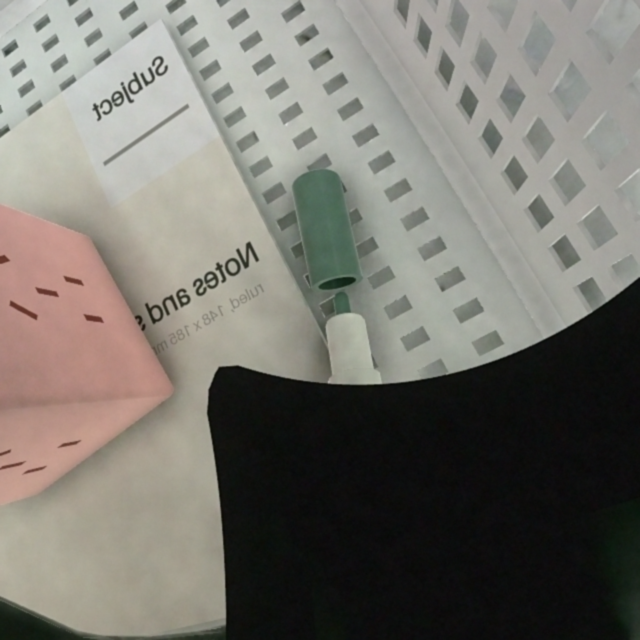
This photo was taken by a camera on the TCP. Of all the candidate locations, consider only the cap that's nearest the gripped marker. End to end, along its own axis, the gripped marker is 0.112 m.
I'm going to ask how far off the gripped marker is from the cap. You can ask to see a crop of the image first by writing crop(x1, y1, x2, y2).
crop(230, 220, 420, 410)
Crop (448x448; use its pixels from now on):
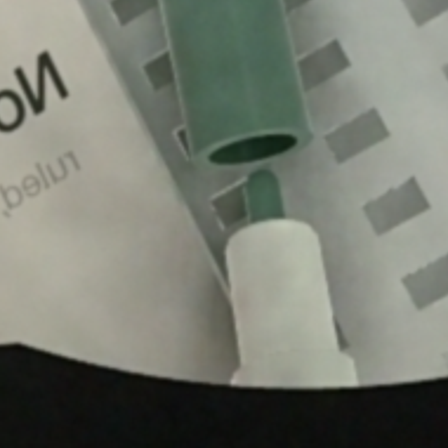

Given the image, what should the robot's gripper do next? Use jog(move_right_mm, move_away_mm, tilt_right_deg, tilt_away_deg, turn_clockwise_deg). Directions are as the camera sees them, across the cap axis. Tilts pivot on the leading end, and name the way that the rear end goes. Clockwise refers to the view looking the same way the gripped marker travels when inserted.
jog(-0.2, 2.3, 2, 16, 0)

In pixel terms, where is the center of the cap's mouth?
(253, 149)

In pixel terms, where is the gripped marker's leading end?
(260, 173)

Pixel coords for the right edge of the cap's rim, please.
(298, 139)

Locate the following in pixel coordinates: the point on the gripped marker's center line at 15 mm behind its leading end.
(280, 298)

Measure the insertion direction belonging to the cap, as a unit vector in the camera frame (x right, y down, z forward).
[-0.19, -0.96, 0.20]

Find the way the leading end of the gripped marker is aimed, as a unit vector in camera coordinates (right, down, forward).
[-0.12, -0.88, 0.46]

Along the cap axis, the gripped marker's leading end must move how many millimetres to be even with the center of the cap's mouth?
3 mm

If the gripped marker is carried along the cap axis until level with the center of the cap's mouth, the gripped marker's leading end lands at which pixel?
(253, 143)

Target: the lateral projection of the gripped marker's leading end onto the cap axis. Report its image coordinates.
(259, 178)
